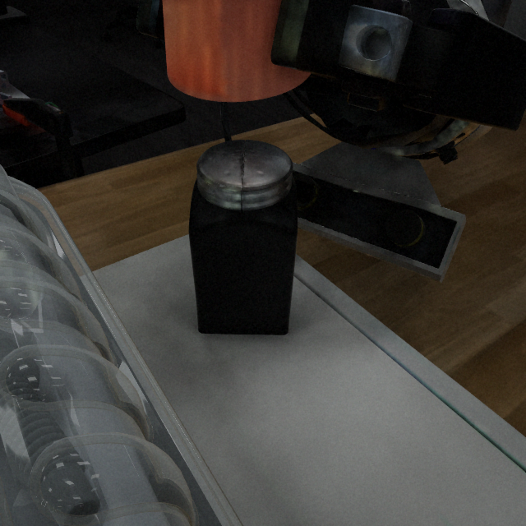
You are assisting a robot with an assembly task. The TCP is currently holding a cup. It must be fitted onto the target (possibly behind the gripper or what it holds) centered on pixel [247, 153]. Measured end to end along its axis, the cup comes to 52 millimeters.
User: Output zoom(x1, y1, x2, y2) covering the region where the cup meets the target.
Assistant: zoom(130, 0, 380, 250)
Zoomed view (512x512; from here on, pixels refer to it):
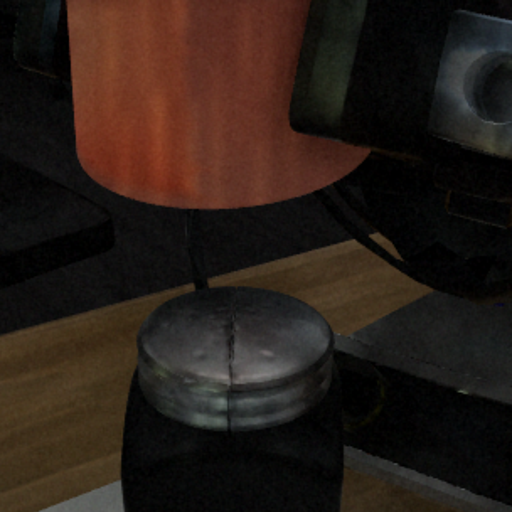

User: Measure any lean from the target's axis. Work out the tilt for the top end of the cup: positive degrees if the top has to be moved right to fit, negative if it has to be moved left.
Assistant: +3.8°

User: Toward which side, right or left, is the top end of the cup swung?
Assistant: left

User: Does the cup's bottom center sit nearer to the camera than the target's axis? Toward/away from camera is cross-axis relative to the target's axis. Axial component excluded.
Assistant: Yes

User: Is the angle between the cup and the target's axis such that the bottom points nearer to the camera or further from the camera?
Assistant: Further

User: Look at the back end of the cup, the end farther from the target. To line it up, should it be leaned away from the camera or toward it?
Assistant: Away
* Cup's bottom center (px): [226, 139]
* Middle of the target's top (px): [240, 314]
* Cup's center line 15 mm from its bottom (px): [219, 21]
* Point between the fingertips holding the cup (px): [169, 1]
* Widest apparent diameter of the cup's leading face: 298 px
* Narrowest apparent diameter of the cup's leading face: 132 px
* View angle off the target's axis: 62.2 degrees
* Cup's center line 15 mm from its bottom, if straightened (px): [227, 17]
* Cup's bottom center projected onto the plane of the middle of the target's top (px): [225, 323]
